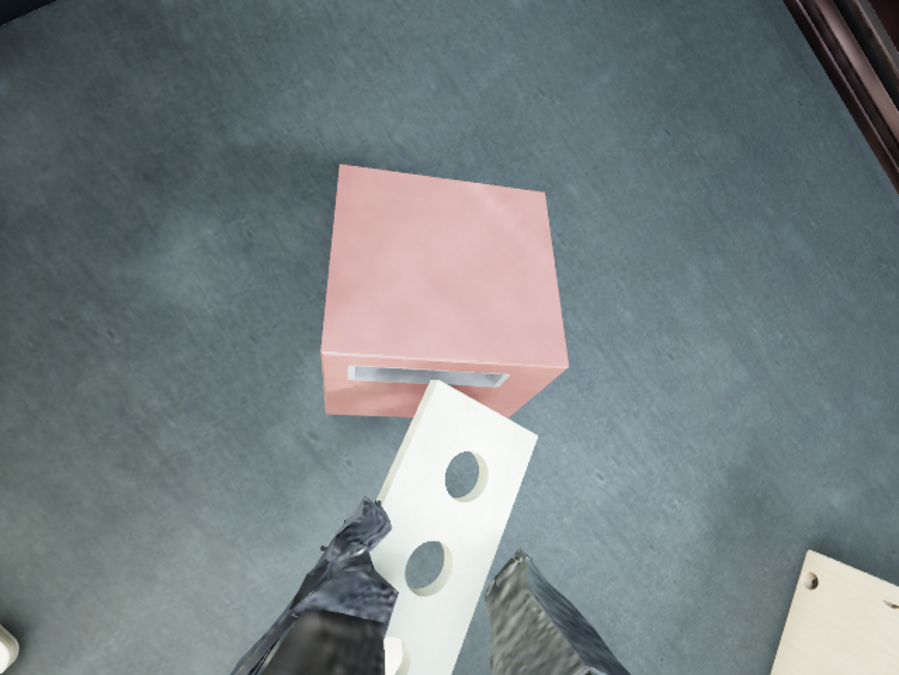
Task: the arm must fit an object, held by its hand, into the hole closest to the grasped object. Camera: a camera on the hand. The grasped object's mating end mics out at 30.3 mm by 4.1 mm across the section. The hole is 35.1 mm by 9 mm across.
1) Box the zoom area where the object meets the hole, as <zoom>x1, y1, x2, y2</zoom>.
<zoom>210, 165, 720, 675</zoom>
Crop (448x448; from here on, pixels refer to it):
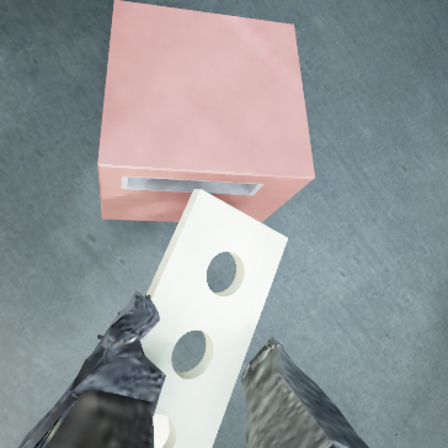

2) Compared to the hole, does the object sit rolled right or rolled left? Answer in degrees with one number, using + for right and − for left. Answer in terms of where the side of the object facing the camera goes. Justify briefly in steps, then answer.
Across its leading end, its midline runs from [197, 188] to [284, 236]
Matched to the hole, that would run from [191, 189] to [293, 237]
So it's rolled about 20° right
=> +20

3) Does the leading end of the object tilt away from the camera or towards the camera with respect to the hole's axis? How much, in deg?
Towards, 7 degrees

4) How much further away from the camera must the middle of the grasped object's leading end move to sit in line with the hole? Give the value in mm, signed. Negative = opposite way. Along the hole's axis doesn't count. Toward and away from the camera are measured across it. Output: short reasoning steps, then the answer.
Leading end at [243, 214], hole at [192, 186]
Gap along the axis ≈ 8.5 mm
Pushed straight in, it lands at [241, 183]
Its miss has a component of 1.1 px towards the camera
Scale that way ≈ 1.28 px/mm
Offset = 1.1 / 1.28 = 0.9 mm
=> +0.9

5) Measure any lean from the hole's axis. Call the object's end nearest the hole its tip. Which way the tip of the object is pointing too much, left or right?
It points too much to the right.

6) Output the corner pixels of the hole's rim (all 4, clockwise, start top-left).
[127, 176], [258, 184], [248, 194], [126, 188]

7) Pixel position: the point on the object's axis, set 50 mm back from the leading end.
[161, 412]

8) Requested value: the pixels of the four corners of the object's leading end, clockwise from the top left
[193, 188], [201, 188], [288, 237], [279, 236]

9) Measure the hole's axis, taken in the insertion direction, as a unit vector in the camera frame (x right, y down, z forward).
[-0.02, -0.91, 0.42]
